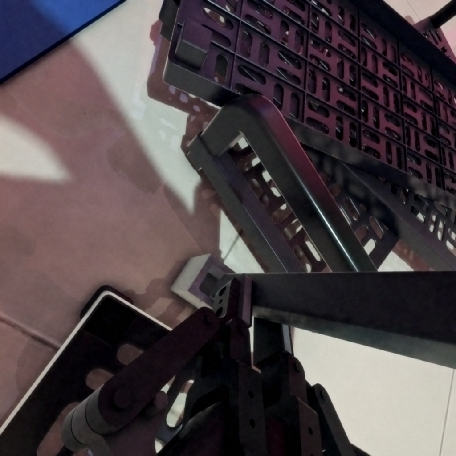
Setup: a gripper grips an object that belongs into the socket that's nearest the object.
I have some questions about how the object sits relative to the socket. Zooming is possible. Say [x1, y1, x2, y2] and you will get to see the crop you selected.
[160, 210, 310, 360]
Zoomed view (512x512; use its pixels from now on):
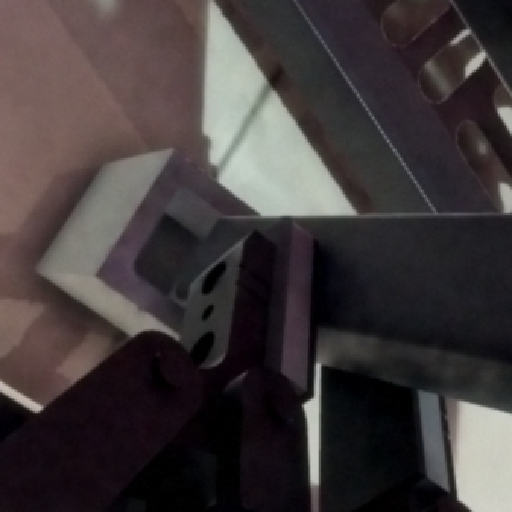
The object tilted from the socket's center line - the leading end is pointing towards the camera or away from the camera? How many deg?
Away, 1 deg
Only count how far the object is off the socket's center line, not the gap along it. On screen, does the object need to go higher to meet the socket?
Yes
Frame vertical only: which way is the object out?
Toward the bottom
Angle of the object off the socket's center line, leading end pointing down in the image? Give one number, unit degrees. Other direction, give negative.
-1
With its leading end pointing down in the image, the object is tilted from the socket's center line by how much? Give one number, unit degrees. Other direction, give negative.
-1
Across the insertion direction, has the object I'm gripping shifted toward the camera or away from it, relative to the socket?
It has shifted away from the camera.
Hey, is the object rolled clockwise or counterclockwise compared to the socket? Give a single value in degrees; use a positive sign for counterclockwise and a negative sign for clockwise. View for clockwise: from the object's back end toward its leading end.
0
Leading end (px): (232, 279)
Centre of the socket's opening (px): (194, 253)
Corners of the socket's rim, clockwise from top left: (181, 183), (255, 238), (207, 324), (128, 269)
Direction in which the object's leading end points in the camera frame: [-0.43, 0.15, 0.89]
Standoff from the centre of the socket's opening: 2 mm
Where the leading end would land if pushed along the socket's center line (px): (228, 279)
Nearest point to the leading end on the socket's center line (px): (198, 253)
